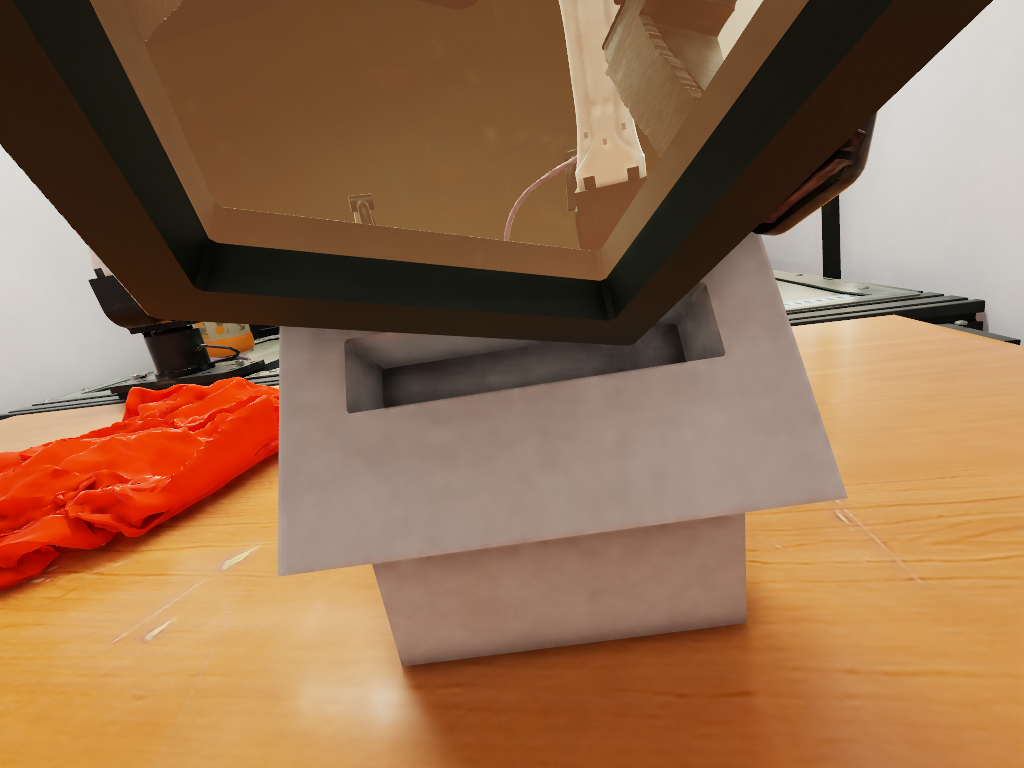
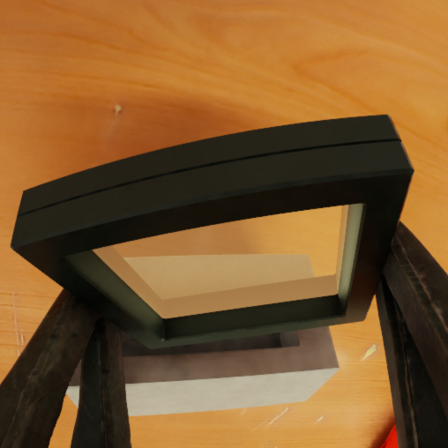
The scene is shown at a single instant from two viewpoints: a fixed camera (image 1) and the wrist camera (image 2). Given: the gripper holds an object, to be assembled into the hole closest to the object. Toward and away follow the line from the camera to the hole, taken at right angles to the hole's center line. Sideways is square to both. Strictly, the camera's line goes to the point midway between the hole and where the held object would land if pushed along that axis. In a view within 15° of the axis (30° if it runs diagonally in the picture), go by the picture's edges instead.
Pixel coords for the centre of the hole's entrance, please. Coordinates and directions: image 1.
(527, 347)
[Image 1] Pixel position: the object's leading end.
(425, 297)
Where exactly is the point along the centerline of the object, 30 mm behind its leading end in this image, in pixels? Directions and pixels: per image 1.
(452, 118)
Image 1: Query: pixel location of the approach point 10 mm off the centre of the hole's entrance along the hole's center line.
(524, 327)
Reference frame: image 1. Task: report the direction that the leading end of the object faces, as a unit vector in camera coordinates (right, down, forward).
[-0.26, 0.40, 0.88]
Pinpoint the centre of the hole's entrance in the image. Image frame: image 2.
(200, 332)
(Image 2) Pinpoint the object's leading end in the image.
(252, 316)
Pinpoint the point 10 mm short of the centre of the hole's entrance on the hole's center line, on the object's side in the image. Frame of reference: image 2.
(203, 319)
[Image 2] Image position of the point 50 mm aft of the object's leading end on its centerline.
(215, 232)
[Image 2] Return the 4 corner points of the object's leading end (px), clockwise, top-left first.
(148, 311), (357, 281), (365, 321), (149, 350)
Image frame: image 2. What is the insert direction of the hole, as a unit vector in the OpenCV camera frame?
[-0.16, 0.48, 0.86]
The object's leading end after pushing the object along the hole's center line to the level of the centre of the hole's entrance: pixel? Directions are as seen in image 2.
(242, 340)
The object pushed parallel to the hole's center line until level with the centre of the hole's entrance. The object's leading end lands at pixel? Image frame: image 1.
(450, 339)
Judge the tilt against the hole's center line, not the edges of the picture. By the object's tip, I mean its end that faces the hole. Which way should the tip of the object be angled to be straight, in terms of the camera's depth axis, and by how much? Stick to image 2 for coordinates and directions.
Toward the camera, 14°
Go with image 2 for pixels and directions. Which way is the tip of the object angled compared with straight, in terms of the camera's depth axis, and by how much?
Away from the camera, 14°
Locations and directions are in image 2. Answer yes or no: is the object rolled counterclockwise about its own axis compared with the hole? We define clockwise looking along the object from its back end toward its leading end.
No
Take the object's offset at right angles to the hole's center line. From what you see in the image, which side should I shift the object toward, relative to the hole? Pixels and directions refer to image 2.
The left
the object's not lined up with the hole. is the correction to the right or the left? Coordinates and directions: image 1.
to the right
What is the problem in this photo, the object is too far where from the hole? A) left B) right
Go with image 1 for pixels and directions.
A
